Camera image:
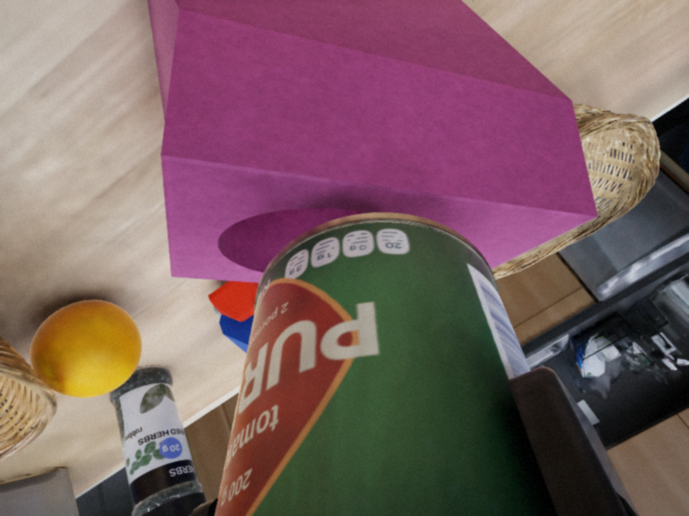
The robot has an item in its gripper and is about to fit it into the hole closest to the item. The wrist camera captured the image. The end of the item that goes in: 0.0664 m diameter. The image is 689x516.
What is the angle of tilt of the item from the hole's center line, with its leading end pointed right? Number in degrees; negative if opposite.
0
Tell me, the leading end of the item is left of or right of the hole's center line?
right
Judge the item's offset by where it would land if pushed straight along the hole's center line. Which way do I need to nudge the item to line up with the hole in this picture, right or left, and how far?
Left, 17.4 mm
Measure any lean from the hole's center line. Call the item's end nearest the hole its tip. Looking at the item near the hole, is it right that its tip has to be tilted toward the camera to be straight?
Yes
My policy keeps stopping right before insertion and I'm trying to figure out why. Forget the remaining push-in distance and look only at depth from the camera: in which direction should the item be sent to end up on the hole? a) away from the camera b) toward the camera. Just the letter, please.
a
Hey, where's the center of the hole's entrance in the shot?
(318, 250)
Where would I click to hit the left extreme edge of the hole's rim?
(220, 252)
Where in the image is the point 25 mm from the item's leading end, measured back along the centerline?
(382, 386)
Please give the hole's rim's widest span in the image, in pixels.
198
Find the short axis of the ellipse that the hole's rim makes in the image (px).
70
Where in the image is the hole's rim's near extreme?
(311, 208)
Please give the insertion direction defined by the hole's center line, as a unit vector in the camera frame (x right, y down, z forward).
[-0.02, -0.94, 0.33]
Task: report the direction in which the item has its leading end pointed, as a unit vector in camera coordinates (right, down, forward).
[-0.02, -0.61, 0.79]
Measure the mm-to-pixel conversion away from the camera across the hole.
1.0
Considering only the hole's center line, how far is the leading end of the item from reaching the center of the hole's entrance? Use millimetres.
29.2 mm
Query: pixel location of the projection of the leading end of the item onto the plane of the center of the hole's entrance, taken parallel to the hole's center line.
(371, 216)
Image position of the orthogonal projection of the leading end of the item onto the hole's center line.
(318, 331)
